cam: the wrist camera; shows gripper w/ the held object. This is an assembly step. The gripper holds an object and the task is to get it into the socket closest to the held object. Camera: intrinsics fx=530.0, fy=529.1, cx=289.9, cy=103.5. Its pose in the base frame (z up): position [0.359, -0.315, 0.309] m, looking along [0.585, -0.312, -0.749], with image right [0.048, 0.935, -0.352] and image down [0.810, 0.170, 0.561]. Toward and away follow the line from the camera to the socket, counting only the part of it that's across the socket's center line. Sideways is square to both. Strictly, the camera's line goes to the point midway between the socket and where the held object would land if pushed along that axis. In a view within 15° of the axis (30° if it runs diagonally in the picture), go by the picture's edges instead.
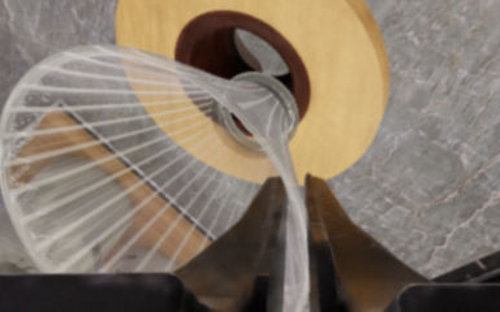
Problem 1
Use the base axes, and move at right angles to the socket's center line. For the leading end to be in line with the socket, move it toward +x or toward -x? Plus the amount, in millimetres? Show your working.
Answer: Move to the right ≈ -14.2 mm, along [0.56, 0.83, 0.00]
Move away from the viewer ≈ 4.0 mm, along [0.83, -0.56, 0.00]
x: -14.2 × 0.56 + 4.0 × 0.83 = -4.6 mm
Answer: 4.6 mm -x
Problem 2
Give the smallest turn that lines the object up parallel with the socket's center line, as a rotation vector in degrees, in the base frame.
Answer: [0, 13, 0]
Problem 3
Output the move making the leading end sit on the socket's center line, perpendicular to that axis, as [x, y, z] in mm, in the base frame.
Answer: [-4.7, -13.9, 0.0]
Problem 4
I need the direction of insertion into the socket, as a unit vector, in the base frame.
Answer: [0.00, 0.00, -1.00]
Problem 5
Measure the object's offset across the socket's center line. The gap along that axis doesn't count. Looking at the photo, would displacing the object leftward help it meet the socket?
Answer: Yes
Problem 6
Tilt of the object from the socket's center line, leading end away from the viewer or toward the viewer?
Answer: away
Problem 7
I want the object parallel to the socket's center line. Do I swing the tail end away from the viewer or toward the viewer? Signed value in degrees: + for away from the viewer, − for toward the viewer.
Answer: 11
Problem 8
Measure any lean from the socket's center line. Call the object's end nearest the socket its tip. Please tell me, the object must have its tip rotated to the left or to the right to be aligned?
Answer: To the left.
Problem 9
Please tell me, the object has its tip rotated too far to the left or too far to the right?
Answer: Too far to the right.
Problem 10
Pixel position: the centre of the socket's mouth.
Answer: [239, 78]
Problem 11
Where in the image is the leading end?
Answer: [259, 111]
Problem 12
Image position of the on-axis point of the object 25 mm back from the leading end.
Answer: [230, 137]
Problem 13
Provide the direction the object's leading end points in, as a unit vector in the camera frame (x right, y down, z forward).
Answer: [0.35, -0.36, 0.86]
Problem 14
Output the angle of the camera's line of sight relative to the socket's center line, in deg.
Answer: 42
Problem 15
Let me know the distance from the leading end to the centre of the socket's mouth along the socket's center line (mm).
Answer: 12.9
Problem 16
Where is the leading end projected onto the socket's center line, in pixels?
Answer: [226, 95]
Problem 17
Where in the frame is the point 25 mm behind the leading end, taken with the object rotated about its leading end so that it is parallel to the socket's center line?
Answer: [231, 151]
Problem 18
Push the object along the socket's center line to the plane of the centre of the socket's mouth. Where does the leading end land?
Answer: [271, 93]
